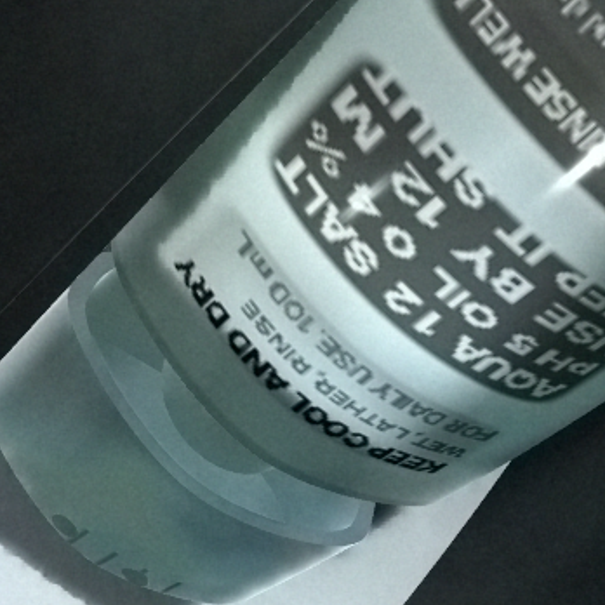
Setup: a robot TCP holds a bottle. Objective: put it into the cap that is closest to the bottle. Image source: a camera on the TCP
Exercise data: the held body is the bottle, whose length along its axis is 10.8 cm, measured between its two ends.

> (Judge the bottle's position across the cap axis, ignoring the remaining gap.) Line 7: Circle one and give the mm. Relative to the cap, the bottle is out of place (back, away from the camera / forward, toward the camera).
Forward, toward the camera, 2.4 mm
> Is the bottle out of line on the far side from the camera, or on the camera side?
On the camera side, 2.4 mm.
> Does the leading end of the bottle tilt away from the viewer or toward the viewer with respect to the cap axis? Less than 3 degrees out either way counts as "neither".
away
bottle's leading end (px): (229, 400)
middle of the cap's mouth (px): (230, 404)
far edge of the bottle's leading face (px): (272, 368)
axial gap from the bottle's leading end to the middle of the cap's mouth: 0.0022 m
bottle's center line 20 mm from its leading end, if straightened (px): (352, 307)
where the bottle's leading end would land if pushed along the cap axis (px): (217, 409)
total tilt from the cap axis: 6 degrees
